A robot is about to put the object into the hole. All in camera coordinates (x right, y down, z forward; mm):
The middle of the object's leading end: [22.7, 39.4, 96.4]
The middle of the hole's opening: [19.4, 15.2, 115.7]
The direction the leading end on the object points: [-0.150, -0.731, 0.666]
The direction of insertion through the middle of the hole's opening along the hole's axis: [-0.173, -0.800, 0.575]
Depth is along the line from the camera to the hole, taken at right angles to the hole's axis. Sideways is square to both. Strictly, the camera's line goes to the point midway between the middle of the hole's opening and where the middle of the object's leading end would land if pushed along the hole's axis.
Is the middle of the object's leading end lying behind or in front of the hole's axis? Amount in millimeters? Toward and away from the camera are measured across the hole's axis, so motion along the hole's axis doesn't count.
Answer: in front, 2.1 mm
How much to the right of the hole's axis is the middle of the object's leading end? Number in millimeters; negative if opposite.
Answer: -1.6
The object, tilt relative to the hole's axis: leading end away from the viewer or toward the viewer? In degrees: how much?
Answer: away, 7°
